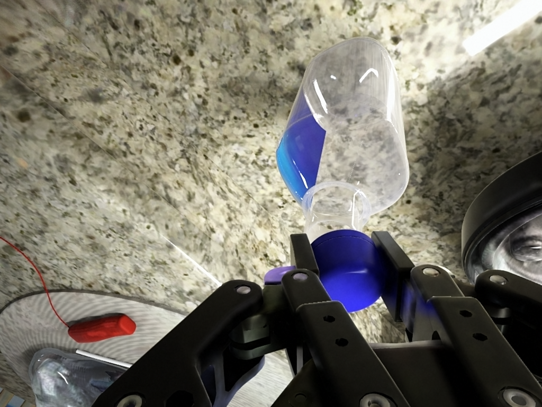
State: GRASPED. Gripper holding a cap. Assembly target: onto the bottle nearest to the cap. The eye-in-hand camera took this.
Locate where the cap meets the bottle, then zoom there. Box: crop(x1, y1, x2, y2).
crop(280, 200, 410, 330)
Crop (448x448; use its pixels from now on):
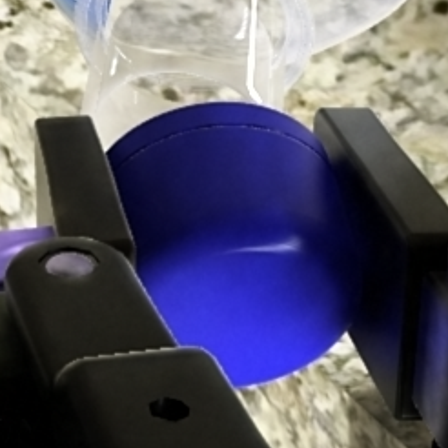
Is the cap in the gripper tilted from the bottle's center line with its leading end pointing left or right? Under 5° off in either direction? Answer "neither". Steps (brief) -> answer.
Leading end at [207, 191]
10 mm back along its center line: [222, 253]
If it were straight, that would be at [201, 253]
The difference has a component of 20.7 px right
At about 8.77 px/mm, that's 20.7 / 8.77 = 2.4 mm
Its back end leans asin(2.4 / 10) = 14° that way, so its leading end points left
Final answer: Left
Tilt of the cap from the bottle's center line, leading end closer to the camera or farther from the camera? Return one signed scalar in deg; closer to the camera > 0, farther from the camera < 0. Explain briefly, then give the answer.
Leading end at [207, 191]
10 mm back along its center line: [222, 253]
If it were straight, that would be at [201, 253]
The difference has a component of 1.5 px closer to the camera
At about 5.74 px/mm, that's 1.5 / 5.74 = 0.3 mm
Its back end leans asin(0.3 / 10) = 2° that way, so its leading end points farther from the camera
Final answer: -2
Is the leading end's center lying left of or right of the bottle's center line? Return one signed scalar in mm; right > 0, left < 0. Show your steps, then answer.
Leading end at [207, 191], bottle at [178, 137]
Gap along the axis ≈ 6.2 mm
Pushed straight on, it lands at [211, 156]
Its miss has a component of 34.7 px right
Scale that way ≈ 8.11 px/mm
Offset = 34.7 / 8.11 = 4.3 mm
Final answer: +4.3
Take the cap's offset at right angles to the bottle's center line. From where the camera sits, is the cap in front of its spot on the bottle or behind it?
behind
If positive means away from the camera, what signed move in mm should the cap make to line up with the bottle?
-2.4 mm
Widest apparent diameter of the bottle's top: 201 px
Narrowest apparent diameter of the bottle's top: 142 px
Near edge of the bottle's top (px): [186, 61]
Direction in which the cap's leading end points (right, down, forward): [-0.03, -0.61, 0.79]
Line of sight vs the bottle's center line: 44°
